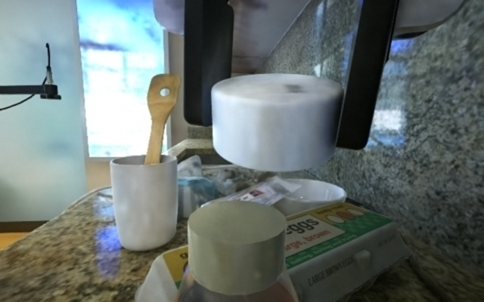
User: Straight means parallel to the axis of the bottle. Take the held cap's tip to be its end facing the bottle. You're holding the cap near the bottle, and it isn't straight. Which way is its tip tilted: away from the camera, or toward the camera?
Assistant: away
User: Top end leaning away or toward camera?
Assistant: toward
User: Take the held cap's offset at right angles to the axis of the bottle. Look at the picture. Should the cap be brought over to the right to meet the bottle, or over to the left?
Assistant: left
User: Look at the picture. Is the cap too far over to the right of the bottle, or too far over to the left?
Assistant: right
